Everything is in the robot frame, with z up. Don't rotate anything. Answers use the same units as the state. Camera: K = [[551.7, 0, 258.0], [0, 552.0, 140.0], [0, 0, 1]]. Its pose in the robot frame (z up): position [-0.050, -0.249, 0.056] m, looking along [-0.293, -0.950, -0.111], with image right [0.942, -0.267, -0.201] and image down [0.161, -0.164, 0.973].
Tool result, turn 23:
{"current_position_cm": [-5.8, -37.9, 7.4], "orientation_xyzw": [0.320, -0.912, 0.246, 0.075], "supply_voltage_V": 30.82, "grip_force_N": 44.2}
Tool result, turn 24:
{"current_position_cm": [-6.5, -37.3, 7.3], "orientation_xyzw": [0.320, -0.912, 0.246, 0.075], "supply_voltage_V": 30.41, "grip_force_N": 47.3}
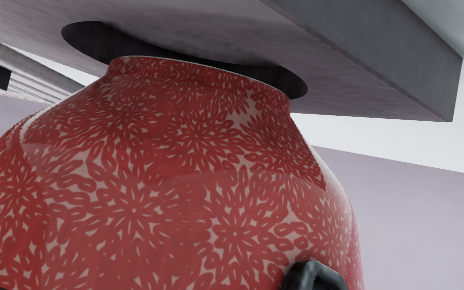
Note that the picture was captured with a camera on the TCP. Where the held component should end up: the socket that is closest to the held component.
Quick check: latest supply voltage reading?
30.41 V
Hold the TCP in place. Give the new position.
[-6.5, -37.3, 7.3]
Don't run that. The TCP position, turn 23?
[-5.8, -37.9, 7.4]
